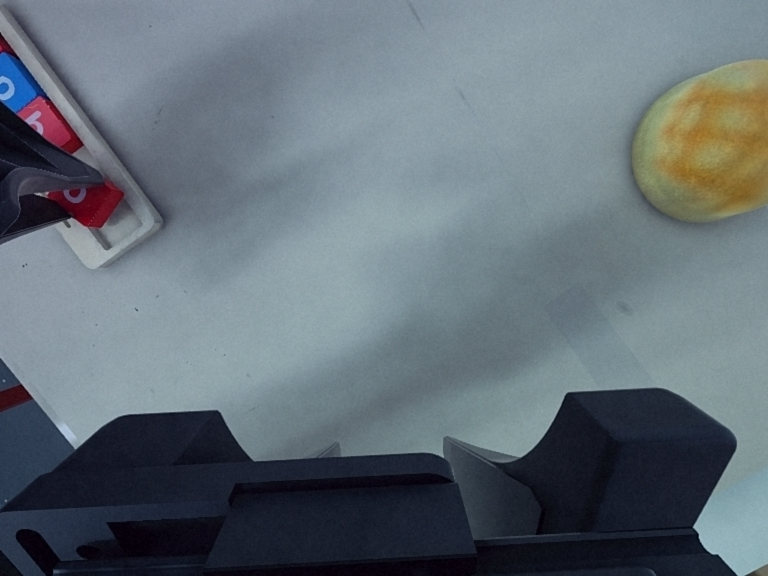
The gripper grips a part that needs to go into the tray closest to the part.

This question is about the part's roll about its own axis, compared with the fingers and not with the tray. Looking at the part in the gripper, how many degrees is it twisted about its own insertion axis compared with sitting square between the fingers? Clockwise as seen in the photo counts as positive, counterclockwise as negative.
-10°

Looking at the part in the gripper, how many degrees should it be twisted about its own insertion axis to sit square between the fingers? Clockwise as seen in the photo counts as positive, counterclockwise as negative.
10°

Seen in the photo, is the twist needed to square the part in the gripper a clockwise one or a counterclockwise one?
It's a clockwise twist.

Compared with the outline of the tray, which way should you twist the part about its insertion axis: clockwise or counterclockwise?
Twist it clockwise.

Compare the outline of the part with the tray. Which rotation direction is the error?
Counterclockwise

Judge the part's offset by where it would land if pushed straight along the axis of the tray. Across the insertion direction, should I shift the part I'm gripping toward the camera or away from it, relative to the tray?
I should shift it away from the camera.
